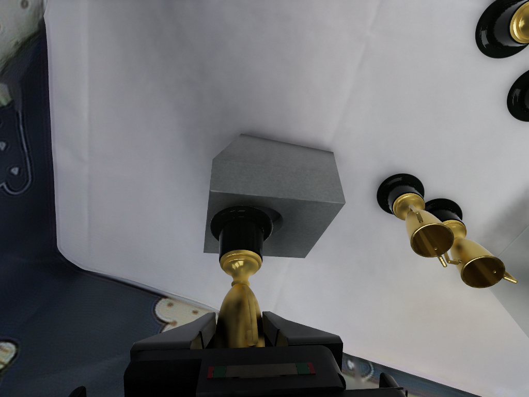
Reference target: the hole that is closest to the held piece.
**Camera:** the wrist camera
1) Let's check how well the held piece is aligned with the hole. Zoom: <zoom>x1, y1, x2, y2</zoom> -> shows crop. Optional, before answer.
<zoom>150, 107, 440, 397</zoom>
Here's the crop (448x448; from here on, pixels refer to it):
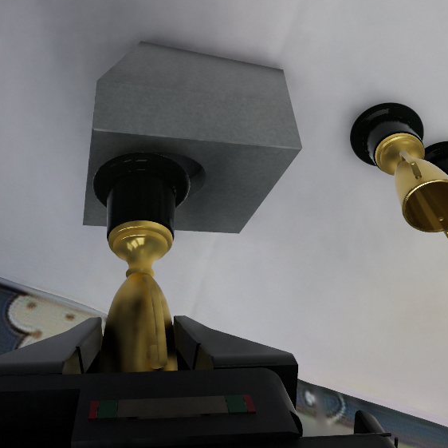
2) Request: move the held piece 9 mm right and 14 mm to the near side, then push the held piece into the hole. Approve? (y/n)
No. That move goes the wrong way. Swing the held piece's tail end 9 degrees to the far side, pivoting on its leading end. Shift the held piece 9 mm right and 14 mm to the far side. Then push it straight in.
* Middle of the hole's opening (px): [158, 179]
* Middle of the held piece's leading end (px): [141, 185]
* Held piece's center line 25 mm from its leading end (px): [140, 227]
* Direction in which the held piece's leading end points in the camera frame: [-0.04, -0.70, 0.71]
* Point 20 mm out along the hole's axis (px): [158, 212]
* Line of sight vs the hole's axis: 59 degrees
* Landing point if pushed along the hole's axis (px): [141, 165]
